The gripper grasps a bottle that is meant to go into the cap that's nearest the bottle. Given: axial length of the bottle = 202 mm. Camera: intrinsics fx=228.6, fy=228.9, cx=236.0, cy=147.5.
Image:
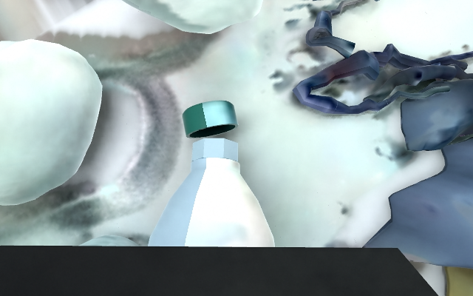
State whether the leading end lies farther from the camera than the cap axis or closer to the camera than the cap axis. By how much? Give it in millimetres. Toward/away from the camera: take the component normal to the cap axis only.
Can't tell exactly from this view: probably between 8 mm closer and 7 mm farther. A closer look or another angle would help.
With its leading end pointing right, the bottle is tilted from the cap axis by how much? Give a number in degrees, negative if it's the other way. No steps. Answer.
14
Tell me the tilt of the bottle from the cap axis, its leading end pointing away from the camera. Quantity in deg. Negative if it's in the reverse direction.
13
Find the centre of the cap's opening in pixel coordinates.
[212, 131]
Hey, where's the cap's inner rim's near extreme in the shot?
[211, 126]
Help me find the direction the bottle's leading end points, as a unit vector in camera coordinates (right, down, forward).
[0.00, -0.95, 0.32]
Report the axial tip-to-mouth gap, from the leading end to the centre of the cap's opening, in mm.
10 mm
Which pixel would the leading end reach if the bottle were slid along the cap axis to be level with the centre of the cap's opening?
[212, 129]
